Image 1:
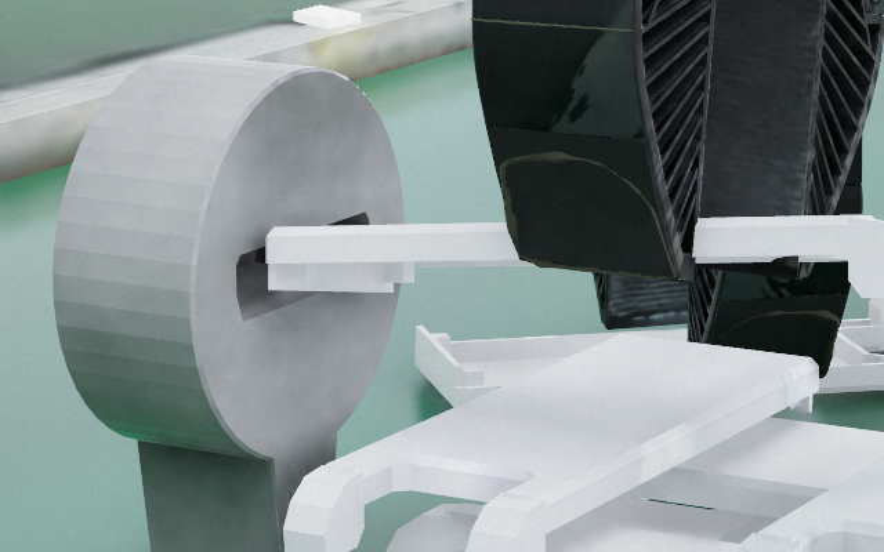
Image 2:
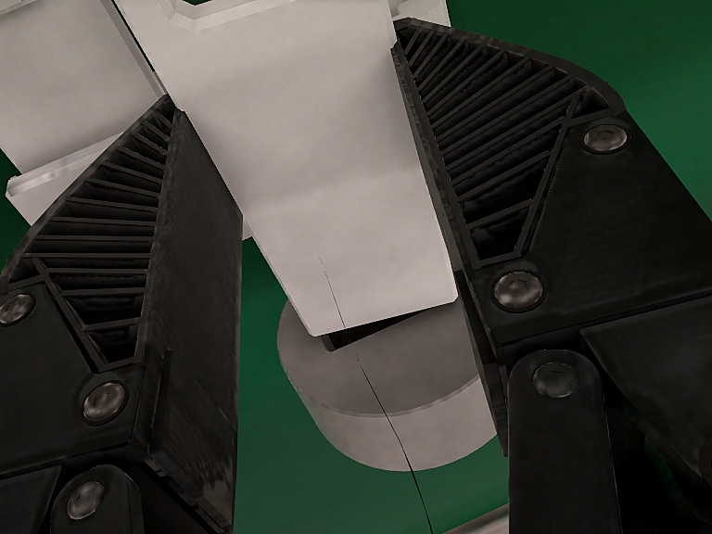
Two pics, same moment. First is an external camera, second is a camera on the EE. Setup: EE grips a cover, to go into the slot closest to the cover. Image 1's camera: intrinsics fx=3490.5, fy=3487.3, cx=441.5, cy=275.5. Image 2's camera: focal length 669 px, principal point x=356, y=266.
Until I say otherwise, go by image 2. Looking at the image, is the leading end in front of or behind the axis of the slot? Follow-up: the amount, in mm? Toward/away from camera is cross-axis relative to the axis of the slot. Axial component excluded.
In front, 1 mm

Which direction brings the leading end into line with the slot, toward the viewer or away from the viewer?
Away

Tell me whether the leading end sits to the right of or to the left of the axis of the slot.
Left

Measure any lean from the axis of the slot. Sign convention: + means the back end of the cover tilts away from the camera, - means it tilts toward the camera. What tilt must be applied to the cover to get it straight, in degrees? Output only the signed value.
+6.9

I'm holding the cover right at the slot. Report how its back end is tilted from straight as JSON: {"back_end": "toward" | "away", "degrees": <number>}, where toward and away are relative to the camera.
{"back_end": "toward", "degrees": 6.9}

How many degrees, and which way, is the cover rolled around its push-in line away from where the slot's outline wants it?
12.2° clockwise.

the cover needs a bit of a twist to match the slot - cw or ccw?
ccw

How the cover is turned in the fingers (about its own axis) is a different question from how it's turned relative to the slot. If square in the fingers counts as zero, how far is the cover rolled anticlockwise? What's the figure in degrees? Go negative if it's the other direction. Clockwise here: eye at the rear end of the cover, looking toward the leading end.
-1.0
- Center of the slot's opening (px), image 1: x=305, y=265
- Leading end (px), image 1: x=328, y=260
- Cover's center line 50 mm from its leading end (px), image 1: x=613, y=256
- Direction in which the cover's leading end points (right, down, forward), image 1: [-0.86, 0.01, 0.50]
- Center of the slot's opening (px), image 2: x=391, y=308
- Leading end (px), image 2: x=381, y=306
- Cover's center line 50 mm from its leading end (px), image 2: x=323, y=161
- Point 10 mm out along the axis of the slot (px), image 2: x=381, y=281
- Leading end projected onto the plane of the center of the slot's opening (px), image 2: x=384, y=313
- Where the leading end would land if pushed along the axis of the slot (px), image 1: x=312, y=258

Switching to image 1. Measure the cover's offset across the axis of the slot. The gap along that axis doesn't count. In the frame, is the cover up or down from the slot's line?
It's up from the line in the frame.

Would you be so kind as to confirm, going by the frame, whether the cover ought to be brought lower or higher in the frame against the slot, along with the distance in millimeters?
Lower, 1 mm
